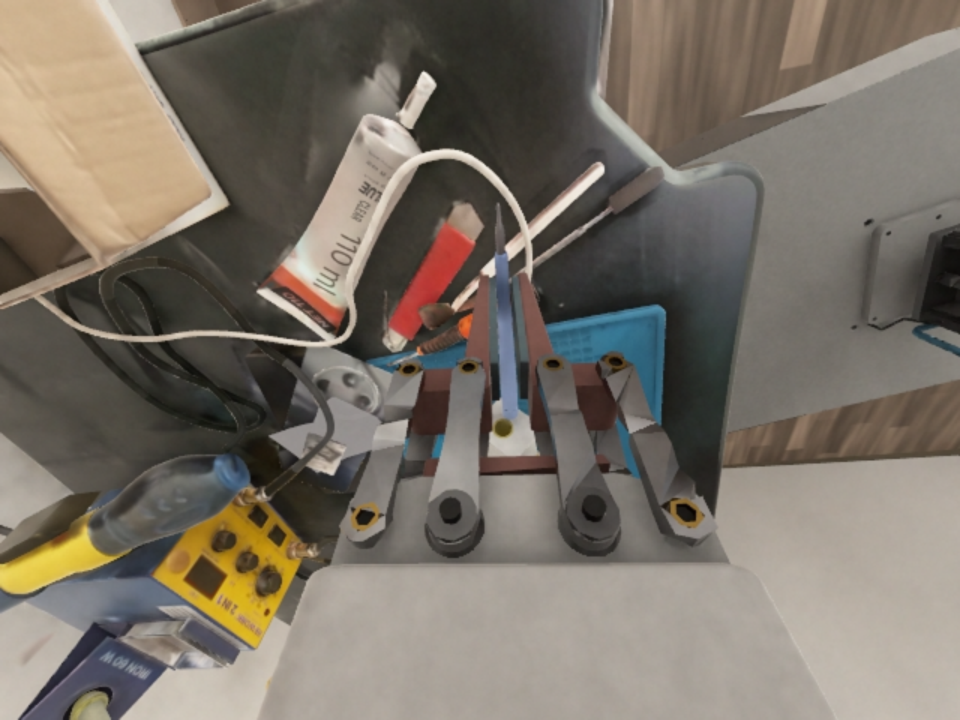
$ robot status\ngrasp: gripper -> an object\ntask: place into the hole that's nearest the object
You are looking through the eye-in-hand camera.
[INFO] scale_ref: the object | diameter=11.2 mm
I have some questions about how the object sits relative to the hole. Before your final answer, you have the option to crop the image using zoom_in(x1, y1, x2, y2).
zoom_in(440, 330, 590, 480)
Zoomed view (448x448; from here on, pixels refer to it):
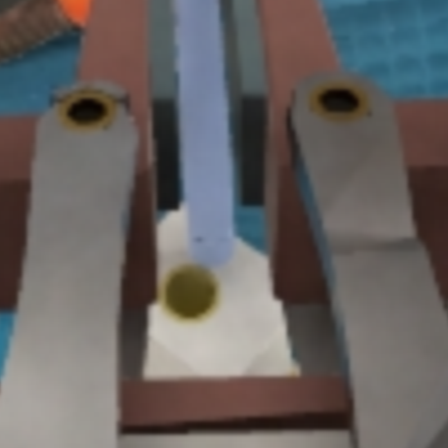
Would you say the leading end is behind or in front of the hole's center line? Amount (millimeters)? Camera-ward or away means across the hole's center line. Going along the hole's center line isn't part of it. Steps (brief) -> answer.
Leading end at (211, 250), hole at (189, 293)
Gap along the axis ≈ 4.4 mm
Pushed straight in, it lands at (212, 258)
Its miss has a component of 32.1 px away from the viewer
Scale that way ≈ 3.98 px/mm
Offset = 32.1 / 3.98 = 8.1 mm
Final answer: Behind, 8.1 mm
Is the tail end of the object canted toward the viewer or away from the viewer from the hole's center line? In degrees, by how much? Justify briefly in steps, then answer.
Leading end at (211, 250)
50 mm back along its center line: (203, 110)
If it were straight, that would be at (200, 139)
The difference has a component of 30.8 px away from the viewer
At about 4.36 px/mm, that's 30.8 / 4.36 = 7.1 mm
Its tail end leans asin(7.1 / 50) = 8° that way, so its leading end points toward the viewer
Final answer: Away, 8°
